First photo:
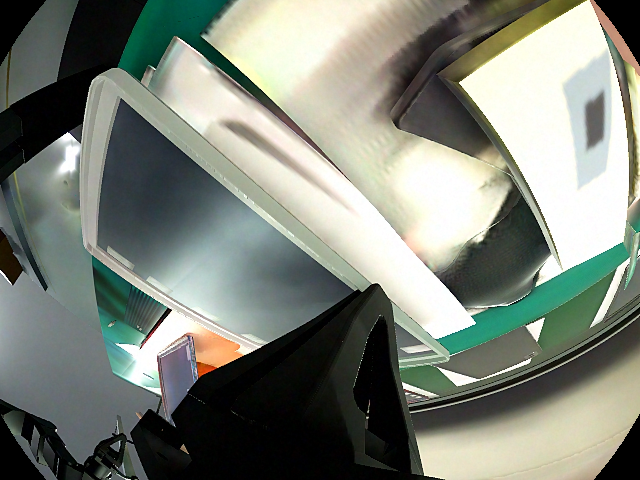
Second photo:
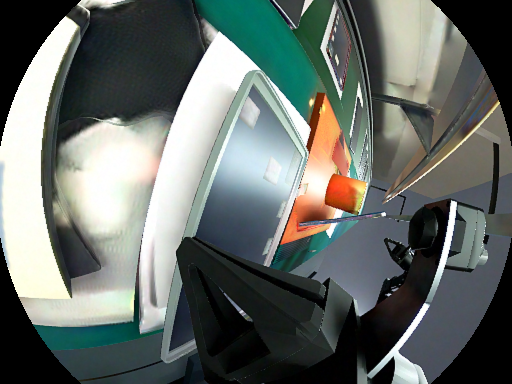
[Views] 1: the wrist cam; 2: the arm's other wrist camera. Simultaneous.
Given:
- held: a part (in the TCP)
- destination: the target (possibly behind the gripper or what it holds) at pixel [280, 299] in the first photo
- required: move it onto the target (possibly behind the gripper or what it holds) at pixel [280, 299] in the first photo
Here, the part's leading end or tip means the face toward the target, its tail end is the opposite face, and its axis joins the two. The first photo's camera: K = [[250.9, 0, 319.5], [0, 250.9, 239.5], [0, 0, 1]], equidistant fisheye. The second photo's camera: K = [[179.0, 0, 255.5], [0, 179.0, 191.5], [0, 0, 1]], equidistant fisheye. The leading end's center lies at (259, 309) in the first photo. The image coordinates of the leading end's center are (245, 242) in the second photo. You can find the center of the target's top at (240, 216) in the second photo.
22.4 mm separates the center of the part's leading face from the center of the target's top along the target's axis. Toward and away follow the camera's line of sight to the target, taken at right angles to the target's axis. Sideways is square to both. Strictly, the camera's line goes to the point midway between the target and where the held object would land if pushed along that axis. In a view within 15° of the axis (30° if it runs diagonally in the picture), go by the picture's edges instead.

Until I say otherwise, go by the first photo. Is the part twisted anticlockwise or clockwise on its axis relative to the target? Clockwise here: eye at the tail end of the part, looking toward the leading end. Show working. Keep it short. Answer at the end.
Across its leading end, its midline runs from (89, 188) to (366, 362)
Matched to the target, that would run from (90, 198) to (375, 361)
So it's rolled about 5° clockwise
Answer: clockwise
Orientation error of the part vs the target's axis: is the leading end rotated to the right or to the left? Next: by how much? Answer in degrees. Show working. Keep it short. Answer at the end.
Leading end at (259, 309)
10 mm back along its center line: (255, 323)
If it were straight, that would be at (256, 322)
The difference has a component of 0.7 px to the left
At about 1.58 px/mm, that's 0.7 / 1.58 = 0.4 mm
Its tail end leans asin(0.4 / 10) = 2° that way, so its leading end points to the right
Answer: right, 2°
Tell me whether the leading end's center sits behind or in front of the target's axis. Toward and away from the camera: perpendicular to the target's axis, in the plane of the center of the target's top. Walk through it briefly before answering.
The first photo: leading end at (259, 309), target at (280, 299)
The second photo: leading end at (245, 242), target at (240, 216)
Let g be the gap along the axis, d the offset away from the first photo's camera, and s the offset to the right in the first photo
s ≈ -12.6 mm
In the first photo it looks 9.8 mm out along the axis: 0.86 g + 0.52 d + 0.02 s = 9.8
In the second photo it looks 21.3 mm across the axis (down is positive): -0.7 d - 0.71 s = 21.3
Solving: g = 22.4 mm, d = -17.6 mm
Answer: in front
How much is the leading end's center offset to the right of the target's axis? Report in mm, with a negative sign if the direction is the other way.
-12.6
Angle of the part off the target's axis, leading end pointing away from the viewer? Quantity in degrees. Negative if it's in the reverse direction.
-7
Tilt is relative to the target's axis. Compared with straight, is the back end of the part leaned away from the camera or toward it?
Away from the camera
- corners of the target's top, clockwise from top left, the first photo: (169, 32), (478, 322), (321, 370), (104, 253)
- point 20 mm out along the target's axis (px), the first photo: (275, 322)
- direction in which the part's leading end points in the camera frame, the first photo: [0.17, -0.75, 0.63]
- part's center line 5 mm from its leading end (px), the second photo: (249, 244)
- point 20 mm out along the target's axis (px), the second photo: (254, 223)
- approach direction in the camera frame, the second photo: [-0.76, -0.29, 0.58]
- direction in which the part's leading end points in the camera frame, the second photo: [-0.83, -0.29, 0.47]
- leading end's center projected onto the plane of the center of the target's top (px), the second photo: (229, 232)
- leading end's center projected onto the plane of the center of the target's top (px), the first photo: (267, 282)
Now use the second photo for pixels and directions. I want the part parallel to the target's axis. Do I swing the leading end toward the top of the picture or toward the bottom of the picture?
up
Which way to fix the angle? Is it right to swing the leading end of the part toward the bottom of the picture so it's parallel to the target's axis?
no
